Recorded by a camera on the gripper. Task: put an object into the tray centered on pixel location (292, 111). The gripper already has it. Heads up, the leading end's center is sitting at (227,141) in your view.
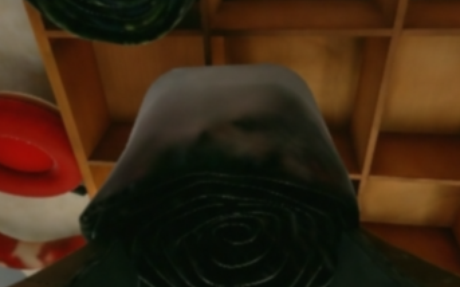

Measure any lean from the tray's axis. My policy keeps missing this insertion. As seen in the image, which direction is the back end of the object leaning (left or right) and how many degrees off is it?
Right, 7 degrees

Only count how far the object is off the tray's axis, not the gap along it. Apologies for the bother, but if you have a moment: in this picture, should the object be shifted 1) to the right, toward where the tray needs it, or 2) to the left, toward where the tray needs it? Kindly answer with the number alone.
1

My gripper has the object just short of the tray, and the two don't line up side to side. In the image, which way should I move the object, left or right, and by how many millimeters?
Right, 30.9 mm
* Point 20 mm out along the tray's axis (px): (293,134)
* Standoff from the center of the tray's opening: 22.7 mm
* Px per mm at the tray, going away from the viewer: 1.7
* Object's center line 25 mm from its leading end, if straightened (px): (221,175)
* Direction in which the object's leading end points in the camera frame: [0.03, -0.56, 0.83]

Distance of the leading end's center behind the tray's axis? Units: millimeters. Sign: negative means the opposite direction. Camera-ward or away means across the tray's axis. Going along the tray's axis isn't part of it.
+5.4

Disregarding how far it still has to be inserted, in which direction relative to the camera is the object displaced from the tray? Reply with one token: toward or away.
away
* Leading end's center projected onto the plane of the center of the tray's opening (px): (232,116)
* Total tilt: 7°
